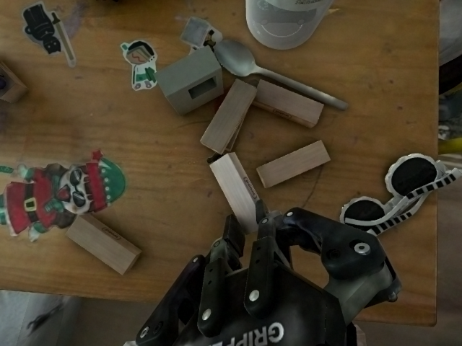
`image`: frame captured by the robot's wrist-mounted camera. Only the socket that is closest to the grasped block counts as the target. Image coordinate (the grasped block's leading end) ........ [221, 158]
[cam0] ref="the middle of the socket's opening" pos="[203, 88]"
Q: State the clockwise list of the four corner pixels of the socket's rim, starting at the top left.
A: [187, 90], [215, 75], [217, 86], [192, 99]
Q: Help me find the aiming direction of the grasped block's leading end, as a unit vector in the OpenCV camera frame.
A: [-0.47, -0.88, 0.08]
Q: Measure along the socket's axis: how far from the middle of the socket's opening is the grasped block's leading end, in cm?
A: 7.2 cm
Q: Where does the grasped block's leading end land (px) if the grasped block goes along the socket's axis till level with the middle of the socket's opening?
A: [187, 96]
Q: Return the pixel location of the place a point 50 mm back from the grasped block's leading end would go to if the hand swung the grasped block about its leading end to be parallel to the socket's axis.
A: [246, 203]
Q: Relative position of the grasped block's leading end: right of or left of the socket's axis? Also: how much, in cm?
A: Left, 1.8 cm
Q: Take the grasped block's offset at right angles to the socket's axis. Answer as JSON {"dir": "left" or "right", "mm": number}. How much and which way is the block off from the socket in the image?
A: {"dir": "left", "mm": 18}
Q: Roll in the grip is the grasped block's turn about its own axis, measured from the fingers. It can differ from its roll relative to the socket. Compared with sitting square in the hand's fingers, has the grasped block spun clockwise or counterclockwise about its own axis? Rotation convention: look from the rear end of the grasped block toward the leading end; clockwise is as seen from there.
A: Counterclockwise
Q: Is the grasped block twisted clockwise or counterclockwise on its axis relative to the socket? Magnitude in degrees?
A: Counterclockwise, 31°
